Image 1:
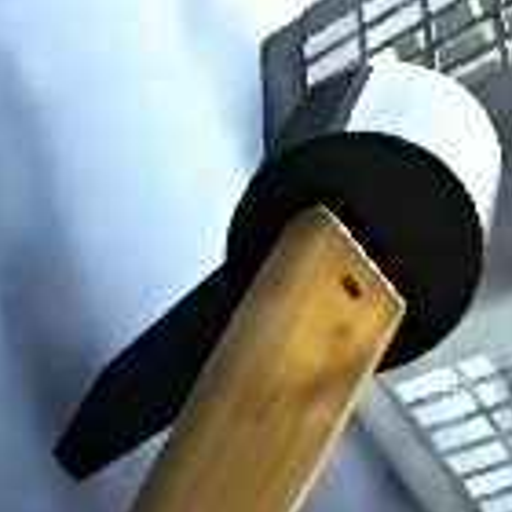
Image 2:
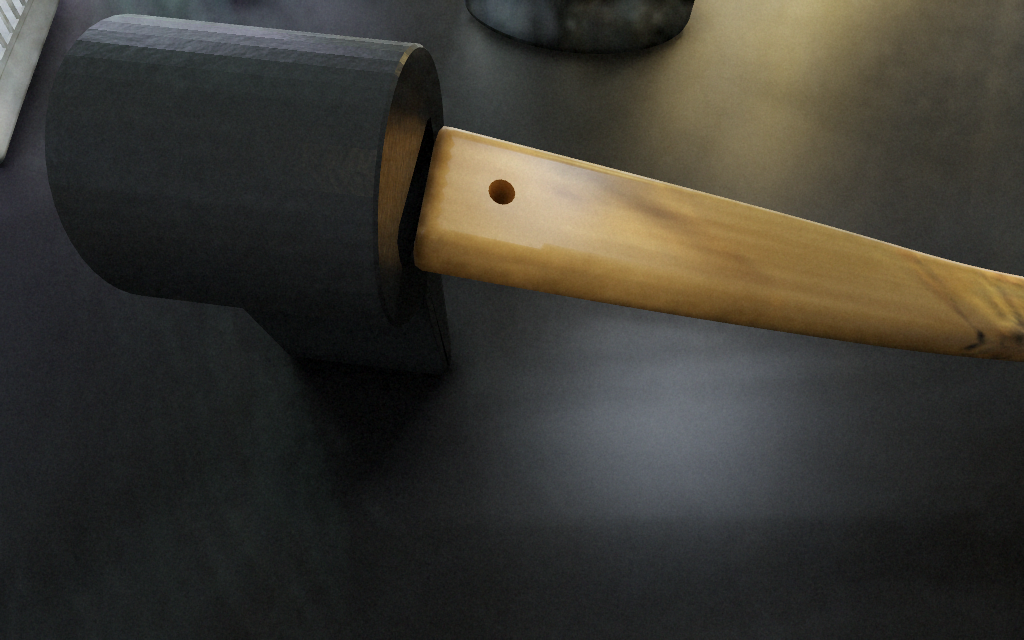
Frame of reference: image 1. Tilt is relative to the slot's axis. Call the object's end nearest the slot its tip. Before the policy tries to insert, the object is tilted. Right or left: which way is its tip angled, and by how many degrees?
Right, 4 degrees

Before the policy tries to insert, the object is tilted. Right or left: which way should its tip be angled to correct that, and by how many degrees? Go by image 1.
Left, 4 degrees

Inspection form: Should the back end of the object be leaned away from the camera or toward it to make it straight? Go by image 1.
The back end should be leaned 10° toward the camera.

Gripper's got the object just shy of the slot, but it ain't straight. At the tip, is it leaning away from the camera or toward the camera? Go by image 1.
Toward
